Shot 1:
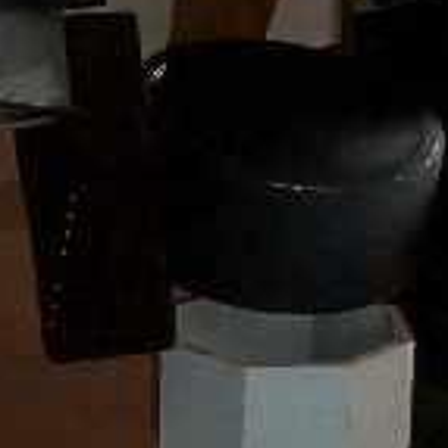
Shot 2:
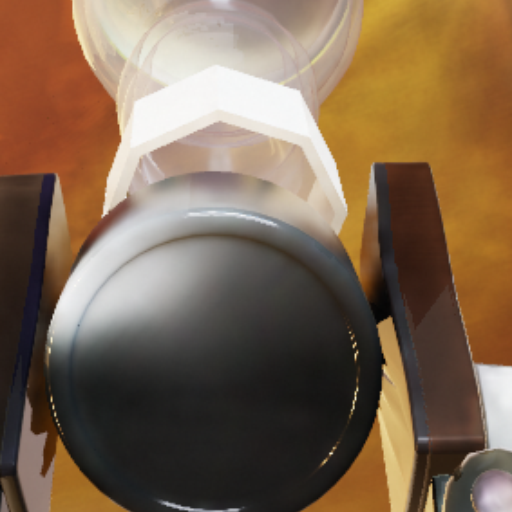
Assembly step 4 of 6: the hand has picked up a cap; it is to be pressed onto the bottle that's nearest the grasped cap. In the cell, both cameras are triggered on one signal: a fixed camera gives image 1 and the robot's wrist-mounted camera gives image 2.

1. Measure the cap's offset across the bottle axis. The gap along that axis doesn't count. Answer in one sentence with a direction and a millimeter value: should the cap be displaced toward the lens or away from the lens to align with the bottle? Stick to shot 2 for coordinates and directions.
It should be displaced 8.0 mm toward the lens.
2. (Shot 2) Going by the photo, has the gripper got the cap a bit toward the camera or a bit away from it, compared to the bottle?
A bit away from the camera, 8.0 mm.
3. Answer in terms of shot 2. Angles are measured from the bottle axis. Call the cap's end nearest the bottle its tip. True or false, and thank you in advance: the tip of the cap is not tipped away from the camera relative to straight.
False
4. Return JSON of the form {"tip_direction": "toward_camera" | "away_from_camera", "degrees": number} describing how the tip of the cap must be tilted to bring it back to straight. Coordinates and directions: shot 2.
{"tip_direction": "toward_camera", "degrees": 13}
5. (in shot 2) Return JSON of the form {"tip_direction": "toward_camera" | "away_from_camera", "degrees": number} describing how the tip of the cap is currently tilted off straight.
{"tip_direction": "away_from_camera", "degrees": 13}
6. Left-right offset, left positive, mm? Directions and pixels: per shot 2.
1.7 mm
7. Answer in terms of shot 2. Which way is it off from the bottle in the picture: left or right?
Left
